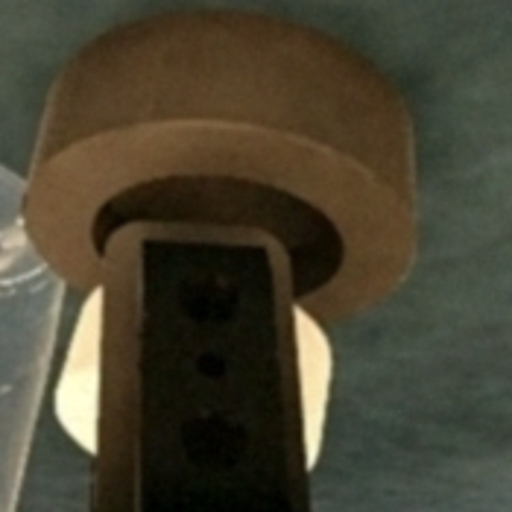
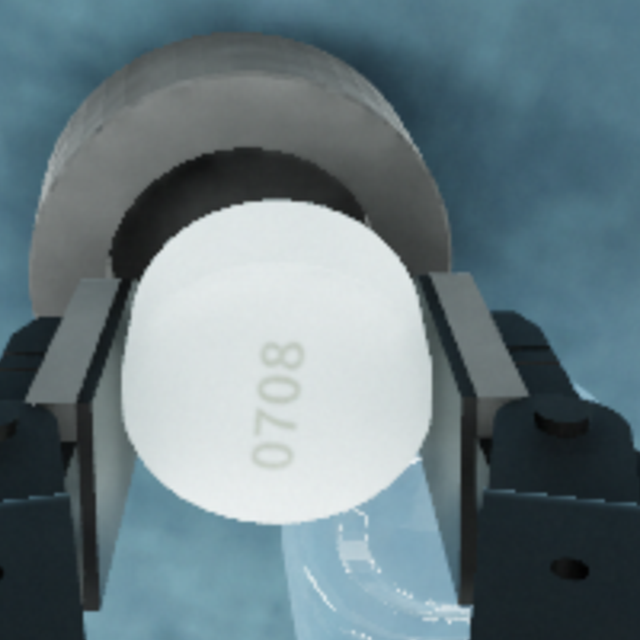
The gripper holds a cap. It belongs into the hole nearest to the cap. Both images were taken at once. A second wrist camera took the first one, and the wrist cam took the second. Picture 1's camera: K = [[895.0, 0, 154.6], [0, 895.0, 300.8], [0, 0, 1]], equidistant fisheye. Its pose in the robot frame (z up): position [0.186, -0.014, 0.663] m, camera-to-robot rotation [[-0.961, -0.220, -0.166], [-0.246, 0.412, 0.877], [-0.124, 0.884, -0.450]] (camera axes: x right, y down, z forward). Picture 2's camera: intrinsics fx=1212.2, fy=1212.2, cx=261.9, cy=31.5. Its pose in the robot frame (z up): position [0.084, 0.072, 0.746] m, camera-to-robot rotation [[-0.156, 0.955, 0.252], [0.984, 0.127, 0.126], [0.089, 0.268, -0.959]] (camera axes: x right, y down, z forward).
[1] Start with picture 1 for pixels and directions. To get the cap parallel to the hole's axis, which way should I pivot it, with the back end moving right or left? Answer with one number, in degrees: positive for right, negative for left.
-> +6
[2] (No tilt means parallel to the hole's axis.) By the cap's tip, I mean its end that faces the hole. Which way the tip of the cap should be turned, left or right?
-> It should be turned to the left.
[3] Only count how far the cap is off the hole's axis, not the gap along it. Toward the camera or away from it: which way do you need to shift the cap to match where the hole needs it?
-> Toward
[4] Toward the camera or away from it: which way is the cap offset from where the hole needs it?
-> Away
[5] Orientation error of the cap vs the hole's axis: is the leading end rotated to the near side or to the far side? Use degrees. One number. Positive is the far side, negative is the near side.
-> +6
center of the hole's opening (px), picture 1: (216, 249)
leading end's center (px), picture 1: (206, 338)
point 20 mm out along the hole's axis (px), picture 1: (203, 375)
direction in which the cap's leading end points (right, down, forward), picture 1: [0.22, -0.82, 0.53]
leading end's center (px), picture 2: (275, 320)
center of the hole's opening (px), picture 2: (243, 275)
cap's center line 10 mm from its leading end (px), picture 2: (276, 370)
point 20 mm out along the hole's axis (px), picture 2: (256, 352)
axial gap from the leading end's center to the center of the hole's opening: 13 mm
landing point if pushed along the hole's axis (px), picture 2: (266, 273)
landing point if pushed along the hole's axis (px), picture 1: (215, 259)
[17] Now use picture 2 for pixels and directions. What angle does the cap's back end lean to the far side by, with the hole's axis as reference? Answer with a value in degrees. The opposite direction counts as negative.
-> +5
